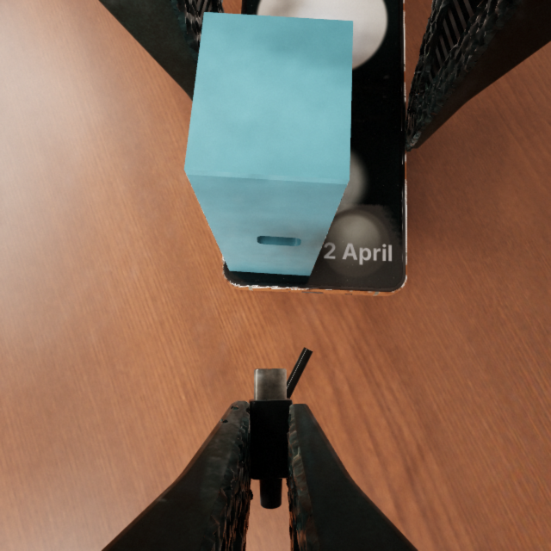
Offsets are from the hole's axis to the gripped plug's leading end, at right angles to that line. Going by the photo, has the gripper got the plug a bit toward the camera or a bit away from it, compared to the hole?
A bit toward the camera, 4 mm.

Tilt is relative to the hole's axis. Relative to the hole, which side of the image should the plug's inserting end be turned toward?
Right

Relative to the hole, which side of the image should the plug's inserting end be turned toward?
Right
